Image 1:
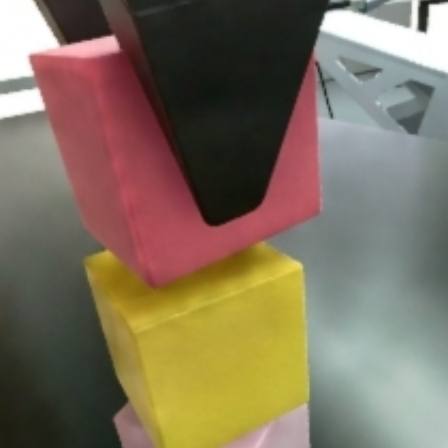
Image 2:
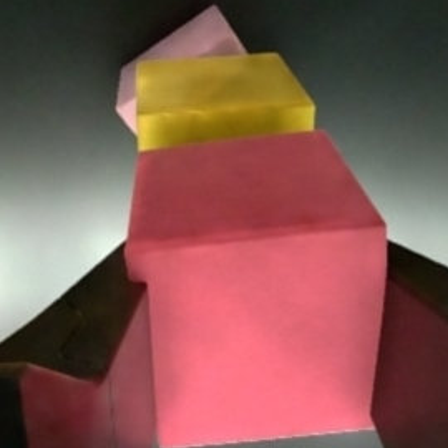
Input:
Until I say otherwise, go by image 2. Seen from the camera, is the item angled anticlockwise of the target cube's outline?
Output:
Yes

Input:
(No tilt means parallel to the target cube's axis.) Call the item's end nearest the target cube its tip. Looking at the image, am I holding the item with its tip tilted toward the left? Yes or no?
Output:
No

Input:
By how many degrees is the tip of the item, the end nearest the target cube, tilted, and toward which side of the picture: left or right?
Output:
2° to the right

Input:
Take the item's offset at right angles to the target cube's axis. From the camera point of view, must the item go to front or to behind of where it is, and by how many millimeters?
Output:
To front, 4 mm

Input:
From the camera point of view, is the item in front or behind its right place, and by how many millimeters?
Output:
Behind, 4 mm

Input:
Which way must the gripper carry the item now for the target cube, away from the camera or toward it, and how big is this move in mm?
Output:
Toward the camera, 4 mm.

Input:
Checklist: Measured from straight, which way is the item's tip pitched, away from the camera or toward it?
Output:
The tip is pitched 3° away from the camera.

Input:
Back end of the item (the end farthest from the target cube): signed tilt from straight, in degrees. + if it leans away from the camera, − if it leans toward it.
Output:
-3°
